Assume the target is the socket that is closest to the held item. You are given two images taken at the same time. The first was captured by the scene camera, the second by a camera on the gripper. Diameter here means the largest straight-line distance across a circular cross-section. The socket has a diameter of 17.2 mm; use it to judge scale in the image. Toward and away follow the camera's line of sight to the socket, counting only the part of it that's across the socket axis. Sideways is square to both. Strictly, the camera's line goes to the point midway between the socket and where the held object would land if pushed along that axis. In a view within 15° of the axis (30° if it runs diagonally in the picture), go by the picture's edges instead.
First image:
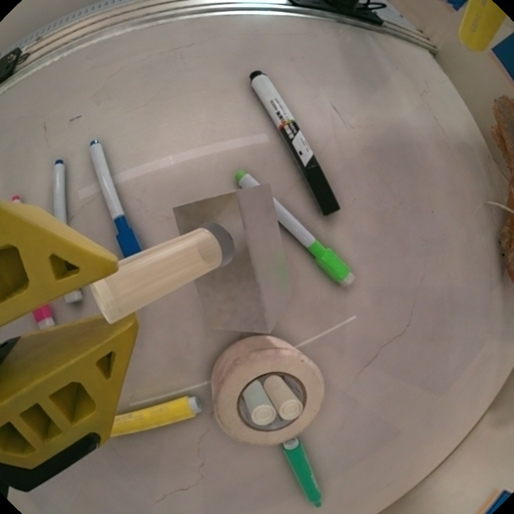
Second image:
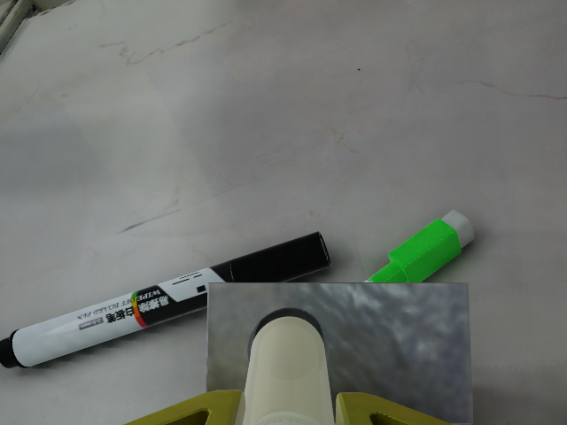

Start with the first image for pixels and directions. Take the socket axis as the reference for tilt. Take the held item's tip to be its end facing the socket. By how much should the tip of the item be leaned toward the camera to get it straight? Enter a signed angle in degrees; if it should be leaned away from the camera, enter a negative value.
-15°
